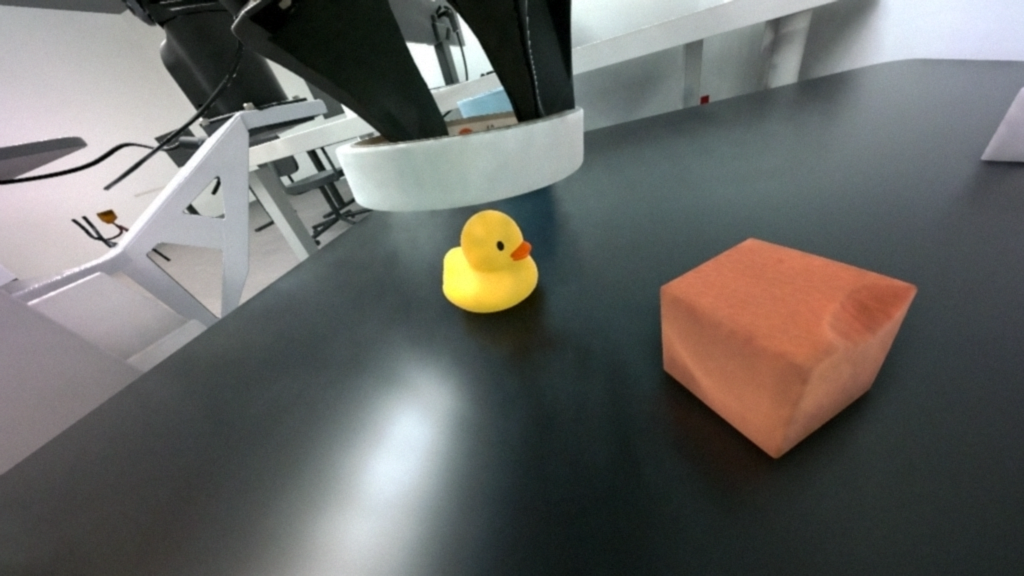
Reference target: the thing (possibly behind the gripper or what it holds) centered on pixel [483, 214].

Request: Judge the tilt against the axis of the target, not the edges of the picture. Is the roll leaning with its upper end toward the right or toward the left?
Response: Its upper end is leaning toward the right.
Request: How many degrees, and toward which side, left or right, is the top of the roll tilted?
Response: 6.7 degrees, right
